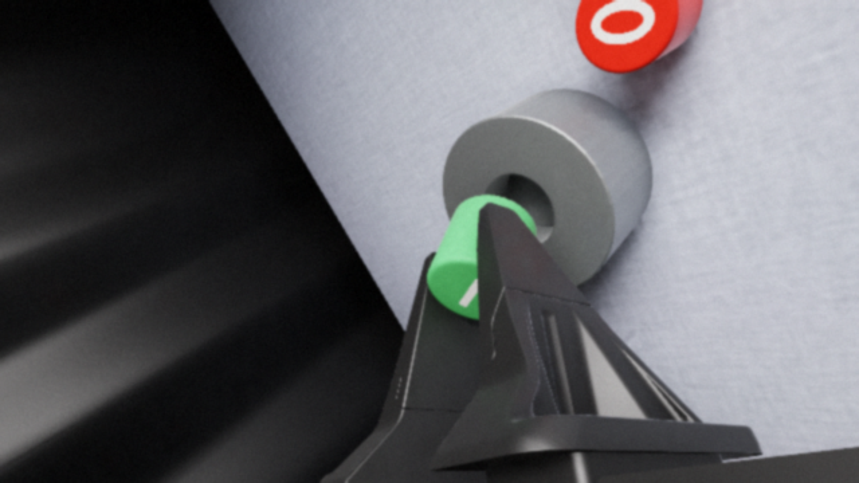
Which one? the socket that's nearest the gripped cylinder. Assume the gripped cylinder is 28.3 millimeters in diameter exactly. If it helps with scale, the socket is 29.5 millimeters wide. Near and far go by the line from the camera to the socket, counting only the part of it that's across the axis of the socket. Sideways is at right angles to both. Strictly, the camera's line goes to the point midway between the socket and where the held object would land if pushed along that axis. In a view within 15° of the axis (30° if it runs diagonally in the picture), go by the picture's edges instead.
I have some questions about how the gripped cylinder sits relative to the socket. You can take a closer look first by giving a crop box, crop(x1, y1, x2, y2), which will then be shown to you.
crop(400, 110, 660, 370)
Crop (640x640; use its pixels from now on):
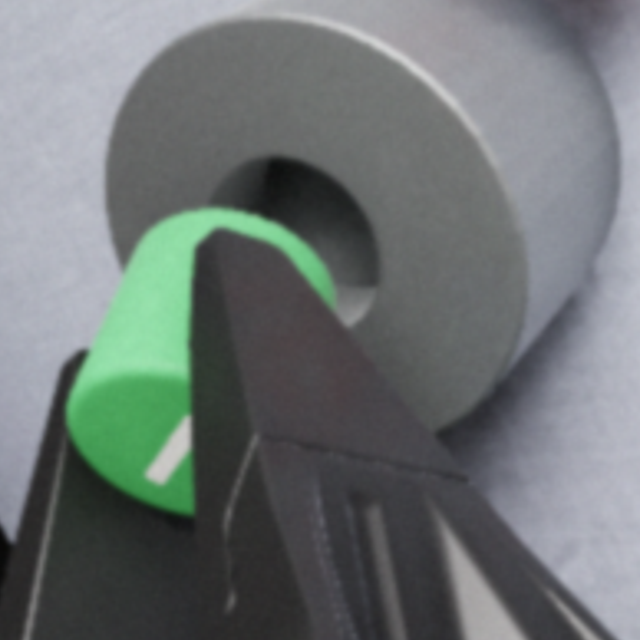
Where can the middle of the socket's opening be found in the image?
(289, 248)
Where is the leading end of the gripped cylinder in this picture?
(233, 286)
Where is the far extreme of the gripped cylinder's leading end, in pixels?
(175, 333)
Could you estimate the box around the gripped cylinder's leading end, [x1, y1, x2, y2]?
[133, 204, 338, 359]
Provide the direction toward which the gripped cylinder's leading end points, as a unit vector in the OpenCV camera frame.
[0.33, -0.69, 0.64]
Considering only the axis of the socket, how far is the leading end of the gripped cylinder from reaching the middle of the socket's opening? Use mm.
20.2 mm
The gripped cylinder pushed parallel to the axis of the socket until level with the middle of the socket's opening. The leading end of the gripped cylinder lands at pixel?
(306, 228)
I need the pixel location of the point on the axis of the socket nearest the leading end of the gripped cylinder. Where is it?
(216, 306)
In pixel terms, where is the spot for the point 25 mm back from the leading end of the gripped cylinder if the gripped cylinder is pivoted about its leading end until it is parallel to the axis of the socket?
(123, 372)
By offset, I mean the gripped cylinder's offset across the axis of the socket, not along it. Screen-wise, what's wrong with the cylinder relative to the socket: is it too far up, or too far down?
It's too far up on the screen.
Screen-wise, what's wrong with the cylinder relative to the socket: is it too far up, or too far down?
It's too far up on the screen.
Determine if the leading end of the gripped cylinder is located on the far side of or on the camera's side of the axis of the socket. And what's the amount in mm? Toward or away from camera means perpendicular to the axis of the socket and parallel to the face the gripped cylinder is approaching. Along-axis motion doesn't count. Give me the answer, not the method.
Camera's side, 4.9 mm
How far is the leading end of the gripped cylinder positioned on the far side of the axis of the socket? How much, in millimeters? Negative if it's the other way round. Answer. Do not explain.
-4.9
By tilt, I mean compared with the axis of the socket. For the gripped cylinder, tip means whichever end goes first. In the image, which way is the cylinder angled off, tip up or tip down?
Tip up
